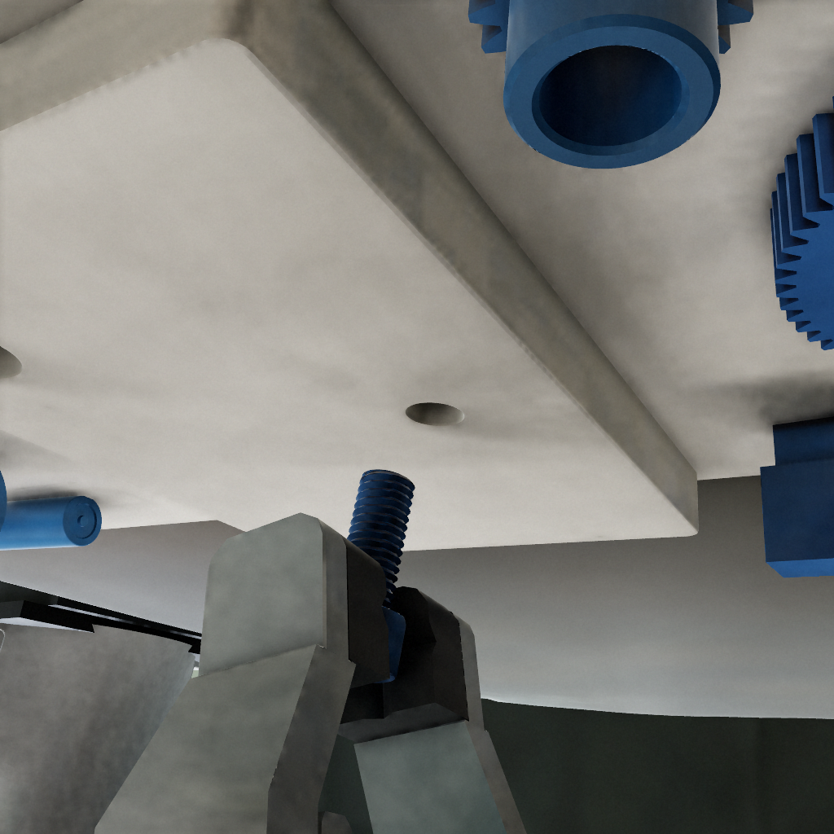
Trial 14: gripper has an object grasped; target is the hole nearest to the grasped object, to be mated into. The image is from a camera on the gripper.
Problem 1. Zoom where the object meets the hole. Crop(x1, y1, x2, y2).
crop(280, 280, 560, 560)
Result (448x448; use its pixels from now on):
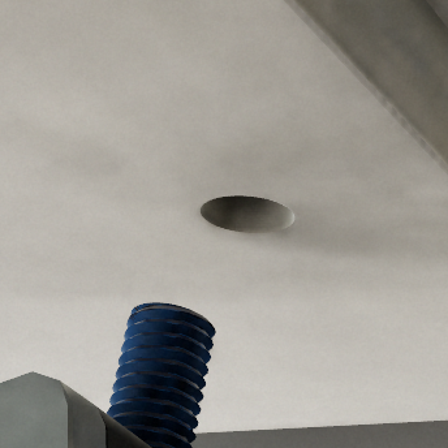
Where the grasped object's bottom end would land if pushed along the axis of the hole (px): (186, 192)
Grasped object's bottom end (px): (172, 320)
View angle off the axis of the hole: 67°
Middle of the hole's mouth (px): (247, 216)
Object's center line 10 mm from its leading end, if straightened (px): (161, 425)
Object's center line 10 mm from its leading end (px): (151, 421)

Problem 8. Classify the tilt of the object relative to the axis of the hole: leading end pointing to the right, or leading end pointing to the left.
Right

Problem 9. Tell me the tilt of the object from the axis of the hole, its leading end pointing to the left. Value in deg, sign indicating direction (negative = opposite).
-5

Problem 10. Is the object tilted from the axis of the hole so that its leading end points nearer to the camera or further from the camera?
Further

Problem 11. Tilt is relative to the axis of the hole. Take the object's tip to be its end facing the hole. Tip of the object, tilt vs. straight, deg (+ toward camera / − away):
-6°

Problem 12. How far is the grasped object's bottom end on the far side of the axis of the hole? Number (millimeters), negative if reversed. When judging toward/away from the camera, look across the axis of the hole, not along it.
-4.5

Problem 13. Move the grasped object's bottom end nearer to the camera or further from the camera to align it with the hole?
Further
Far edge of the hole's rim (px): (244, 233)
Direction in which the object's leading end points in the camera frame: [0.17, -0.86, 0.47]
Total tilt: 8°
